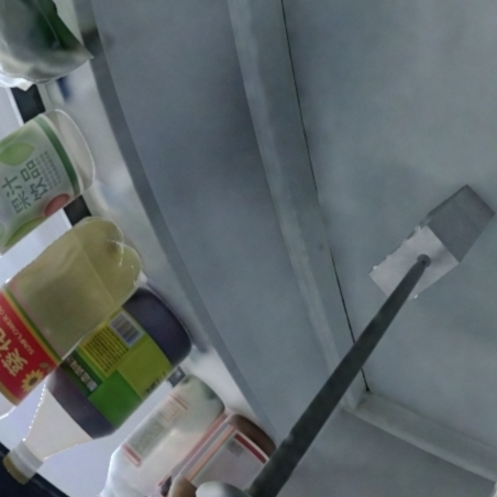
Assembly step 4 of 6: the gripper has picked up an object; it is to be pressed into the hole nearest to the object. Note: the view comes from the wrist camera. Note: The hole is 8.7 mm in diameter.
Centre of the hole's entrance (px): (423, 261)
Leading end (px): (423, 261)
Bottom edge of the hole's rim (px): (424, 268)
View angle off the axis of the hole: 29.1°
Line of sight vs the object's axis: 29.3°
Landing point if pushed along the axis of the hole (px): (424, 260)
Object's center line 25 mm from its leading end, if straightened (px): (407, 278)
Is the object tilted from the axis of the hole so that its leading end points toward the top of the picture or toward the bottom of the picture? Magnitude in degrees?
2.2° up
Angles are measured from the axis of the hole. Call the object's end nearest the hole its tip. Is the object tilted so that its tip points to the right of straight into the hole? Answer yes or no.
no
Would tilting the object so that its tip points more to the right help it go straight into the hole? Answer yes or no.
yes
